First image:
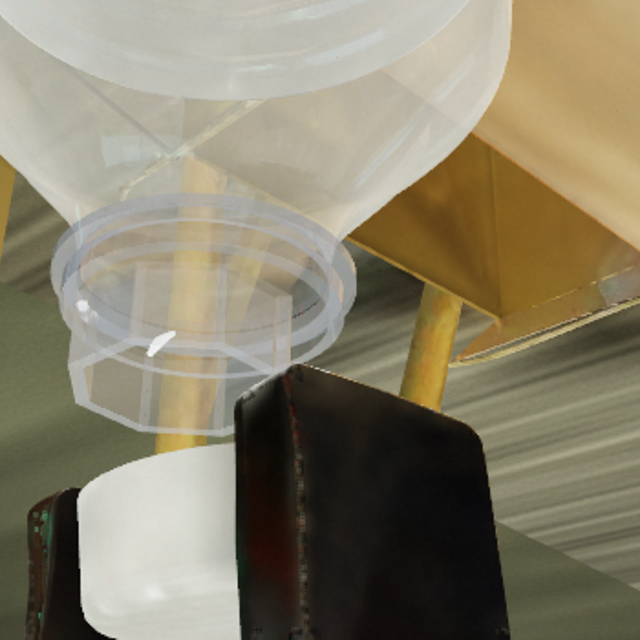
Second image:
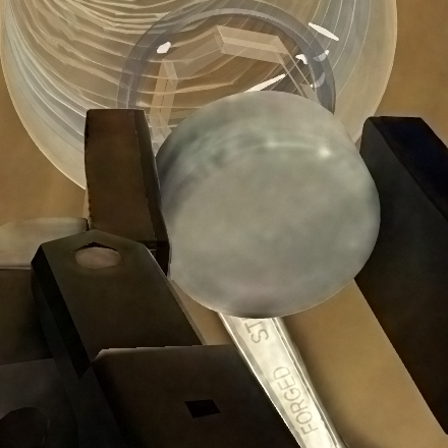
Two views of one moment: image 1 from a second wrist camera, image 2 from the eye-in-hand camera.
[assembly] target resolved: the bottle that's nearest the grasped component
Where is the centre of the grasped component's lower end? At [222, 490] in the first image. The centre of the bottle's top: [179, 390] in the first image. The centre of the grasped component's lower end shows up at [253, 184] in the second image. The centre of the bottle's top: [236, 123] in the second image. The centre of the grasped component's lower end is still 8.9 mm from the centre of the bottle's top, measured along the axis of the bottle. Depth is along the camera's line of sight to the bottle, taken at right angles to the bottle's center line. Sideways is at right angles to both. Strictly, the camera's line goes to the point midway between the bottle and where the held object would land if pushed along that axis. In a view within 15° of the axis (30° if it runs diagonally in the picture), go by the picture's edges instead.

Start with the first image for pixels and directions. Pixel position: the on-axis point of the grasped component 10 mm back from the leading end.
[237, 600]
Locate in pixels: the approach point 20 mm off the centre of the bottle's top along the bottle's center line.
[165, 600]
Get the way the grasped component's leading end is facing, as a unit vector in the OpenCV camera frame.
[-0.08, -0.88, 0.46]
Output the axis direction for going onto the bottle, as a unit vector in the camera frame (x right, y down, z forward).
[0.10, -0.85, 0.52]
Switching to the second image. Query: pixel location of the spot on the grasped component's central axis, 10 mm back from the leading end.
[267, 232]
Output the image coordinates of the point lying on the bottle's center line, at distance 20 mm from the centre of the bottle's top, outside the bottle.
[260, 185]
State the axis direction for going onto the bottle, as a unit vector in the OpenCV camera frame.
[0.00, -0.32, 0.95]
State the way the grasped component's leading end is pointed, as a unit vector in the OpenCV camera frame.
[-0.03, -0.49, 0.87]
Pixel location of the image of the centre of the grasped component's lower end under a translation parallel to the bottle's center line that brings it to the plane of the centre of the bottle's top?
[243, 156]
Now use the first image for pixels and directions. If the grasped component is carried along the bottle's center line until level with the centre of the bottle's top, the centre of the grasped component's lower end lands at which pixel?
[226, 401]
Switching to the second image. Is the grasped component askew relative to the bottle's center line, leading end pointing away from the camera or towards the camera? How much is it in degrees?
11° towards
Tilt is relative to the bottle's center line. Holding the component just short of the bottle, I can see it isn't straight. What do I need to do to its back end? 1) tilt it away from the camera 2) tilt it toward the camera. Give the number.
2
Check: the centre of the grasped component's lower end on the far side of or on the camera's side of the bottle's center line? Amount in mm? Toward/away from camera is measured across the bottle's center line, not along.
4.7 mm to the far side
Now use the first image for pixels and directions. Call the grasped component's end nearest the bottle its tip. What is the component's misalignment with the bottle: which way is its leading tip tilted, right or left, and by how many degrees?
Left, 10 degrees
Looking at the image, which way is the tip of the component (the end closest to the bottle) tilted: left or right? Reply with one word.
left
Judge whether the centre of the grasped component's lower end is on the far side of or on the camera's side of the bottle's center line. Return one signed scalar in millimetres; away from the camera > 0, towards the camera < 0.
1.6
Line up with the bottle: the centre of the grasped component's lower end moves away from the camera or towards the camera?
towards
